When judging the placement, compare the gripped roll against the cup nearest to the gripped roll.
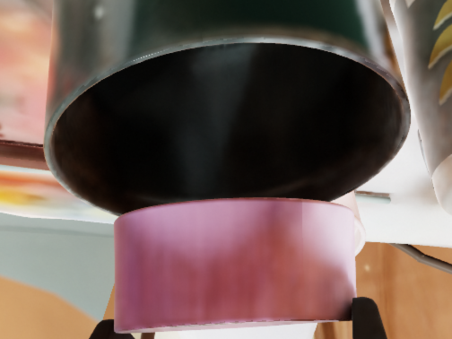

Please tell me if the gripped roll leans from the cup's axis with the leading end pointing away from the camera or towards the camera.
towards
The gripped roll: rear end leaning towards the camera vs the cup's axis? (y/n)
no
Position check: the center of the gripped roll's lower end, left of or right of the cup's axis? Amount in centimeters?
0.0 cm
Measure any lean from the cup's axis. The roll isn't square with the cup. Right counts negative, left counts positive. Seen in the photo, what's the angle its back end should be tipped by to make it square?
-3.1°
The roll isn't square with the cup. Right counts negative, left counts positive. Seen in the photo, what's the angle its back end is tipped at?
3.1°
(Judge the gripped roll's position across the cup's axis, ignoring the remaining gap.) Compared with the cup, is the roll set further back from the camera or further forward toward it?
Further back
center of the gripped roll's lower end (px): [232, 220]
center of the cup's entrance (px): [228, 155]
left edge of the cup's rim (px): [56, 173]
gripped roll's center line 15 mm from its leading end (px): [236, 304]
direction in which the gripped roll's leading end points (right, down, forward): [-0.04, -0.99, 0.14]
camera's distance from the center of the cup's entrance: 12.4 cm
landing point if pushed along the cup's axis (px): [227, 162]
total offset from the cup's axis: 0.3 cm
